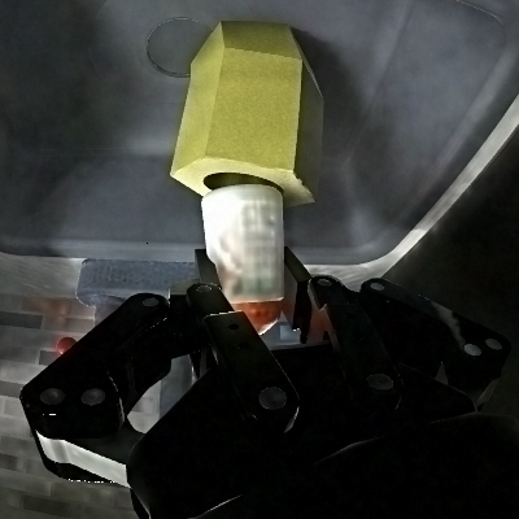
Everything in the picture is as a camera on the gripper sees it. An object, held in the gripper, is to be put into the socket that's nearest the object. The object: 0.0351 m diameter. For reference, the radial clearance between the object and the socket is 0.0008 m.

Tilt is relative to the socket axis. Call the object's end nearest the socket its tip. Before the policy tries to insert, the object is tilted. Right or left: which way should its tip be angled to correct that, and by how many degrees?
Right, 14 degrees
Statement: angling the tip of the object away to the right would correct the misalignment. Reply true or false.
true
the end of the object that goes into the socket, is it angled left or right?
left
